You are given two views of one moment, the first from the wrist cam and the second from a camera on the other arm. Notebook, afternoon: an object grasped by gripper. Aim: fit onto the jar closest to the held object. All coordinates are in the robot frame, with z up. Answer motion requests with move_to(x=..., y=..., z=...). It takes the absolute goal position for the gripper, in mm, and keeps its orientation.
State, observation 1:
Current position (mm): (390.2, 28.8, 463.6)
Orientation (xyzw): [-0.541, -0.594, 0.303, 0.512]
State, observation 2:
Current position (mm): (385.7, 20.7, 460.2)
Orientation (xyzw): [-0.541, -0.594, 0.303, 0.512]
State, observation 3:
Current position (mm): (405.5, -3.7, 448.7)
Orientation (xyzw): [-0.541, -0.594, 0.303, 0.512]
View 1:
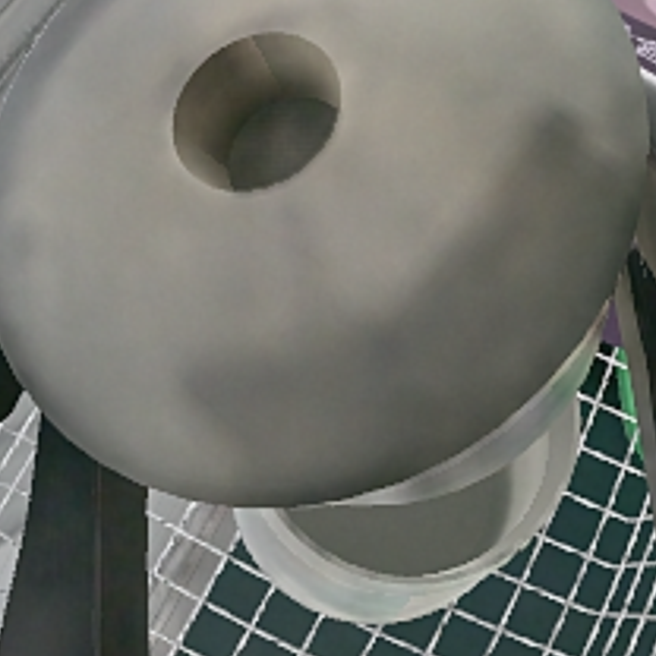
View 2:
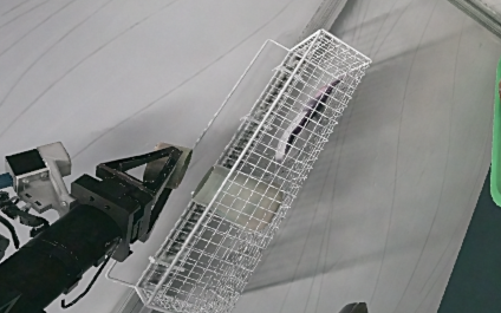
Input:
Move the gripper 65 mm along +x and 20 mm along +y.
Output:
move_to(x=470.5, y=16.3, z=448.7)

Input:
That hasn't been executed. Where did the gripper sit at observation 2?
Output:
(385.7, 20.7, 460.2)
